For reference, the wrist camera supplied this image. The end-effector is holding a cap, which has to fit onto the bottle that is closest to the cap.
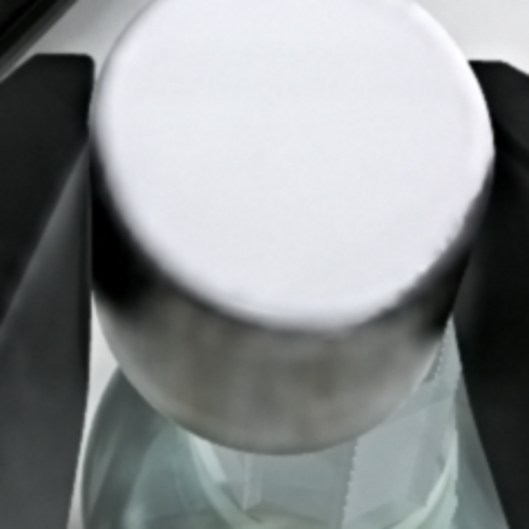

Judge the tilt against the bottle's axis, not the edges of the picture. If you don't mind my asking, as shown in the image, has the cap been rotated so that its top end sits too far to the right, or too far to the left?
Its top end sits 2° too far to the right.
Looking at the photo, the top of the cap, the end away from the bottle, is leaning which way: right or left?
right
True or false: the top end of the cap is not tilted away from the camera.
True
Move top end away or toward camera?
away
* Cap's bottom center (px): x=268, y=272
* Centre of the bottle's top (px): x=341, y=301
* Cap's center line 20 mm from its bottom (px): x=289, y=130
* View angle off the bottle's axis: 29 degrees
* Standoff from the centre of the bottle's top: 3.6 mm
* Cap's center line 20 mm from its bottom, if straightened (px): x=284, y=90
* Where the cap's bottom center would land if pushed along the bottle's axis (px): x=265, y=300
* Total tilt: 7 degrees
